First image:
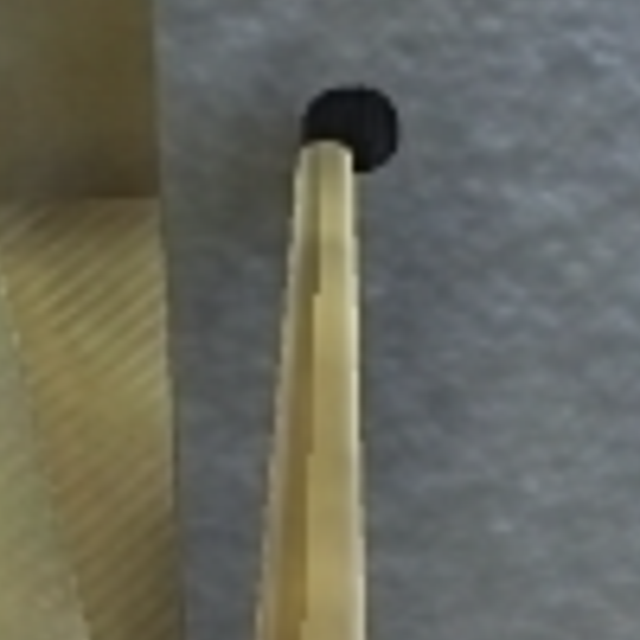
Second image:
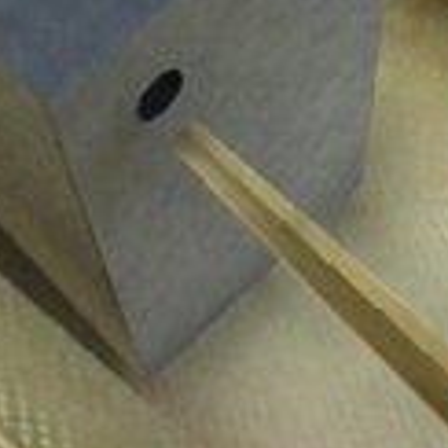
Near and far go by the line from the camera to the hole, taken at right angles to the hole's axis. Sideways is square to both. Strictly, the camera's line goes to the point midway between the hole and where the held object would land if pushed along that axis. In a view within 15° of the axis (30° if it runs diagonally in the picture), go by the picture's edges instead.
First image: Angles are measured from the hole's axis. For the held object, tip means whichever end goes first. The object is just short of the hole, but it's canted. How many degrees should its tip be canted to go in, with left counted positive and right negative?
+4°
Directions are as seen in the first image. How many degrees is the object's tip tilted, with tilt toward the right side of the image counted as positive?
4°
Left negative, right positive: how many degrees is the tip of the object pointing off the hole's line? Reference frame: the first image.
4°
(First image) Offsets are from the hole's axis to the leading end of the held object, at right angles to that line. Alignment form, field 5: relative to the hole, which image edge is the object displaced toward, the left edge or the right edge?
Left edge
